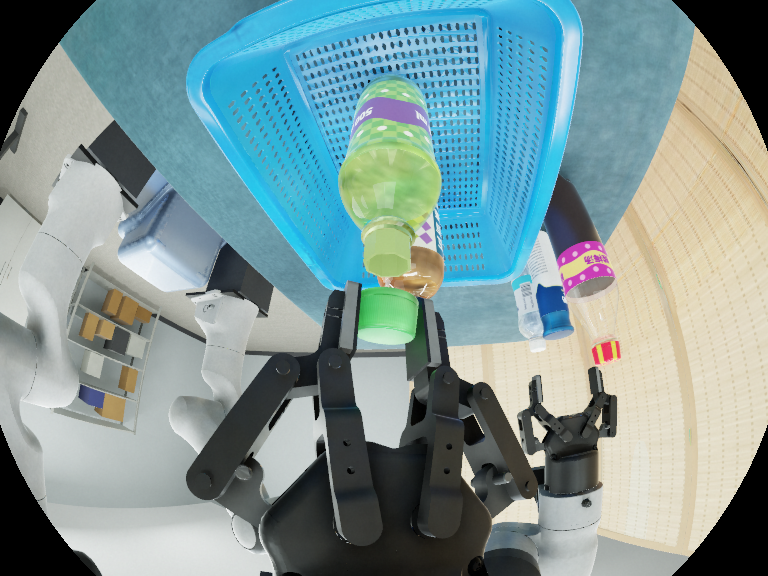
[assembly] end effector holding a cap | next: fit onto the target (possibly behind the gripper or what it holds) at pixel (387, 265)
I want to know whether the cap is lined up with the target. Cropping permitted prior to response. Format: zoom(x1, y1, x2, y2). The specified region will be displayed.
zoom(320, 200, 480, 360)
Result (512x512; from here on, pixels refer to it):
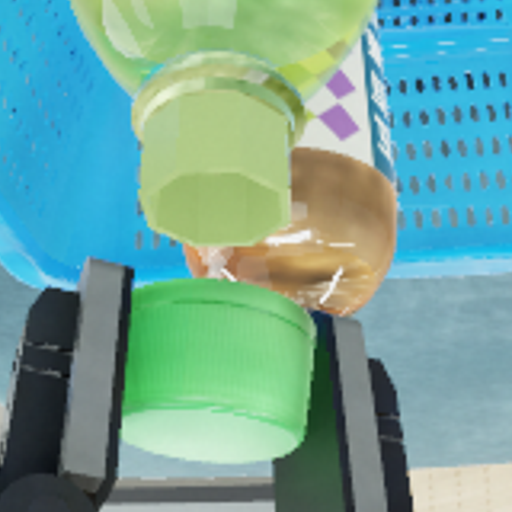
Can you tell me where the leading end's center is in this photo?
[214, 322]
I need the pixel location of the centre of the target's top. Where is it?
[216, 210]
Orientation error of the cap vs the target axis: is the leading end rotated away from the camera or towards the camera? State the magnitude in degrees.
Towards, 1°
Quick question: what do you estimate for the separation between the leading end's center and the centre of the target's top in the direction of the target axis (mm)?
19 mm
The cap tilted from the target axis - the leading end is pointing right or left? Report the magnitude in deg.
Right, 3°
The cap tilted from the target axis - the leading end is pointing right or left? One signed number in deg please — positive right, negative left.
3
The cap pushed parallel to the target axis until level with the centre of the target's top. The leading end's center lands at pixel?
[218, 219]
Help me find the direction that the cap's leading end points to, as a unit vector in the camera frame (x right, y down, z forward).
[0.10, -0.89, 0.45]
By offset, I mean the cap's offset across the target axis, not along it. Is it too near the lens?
No
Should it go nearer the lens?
Yes
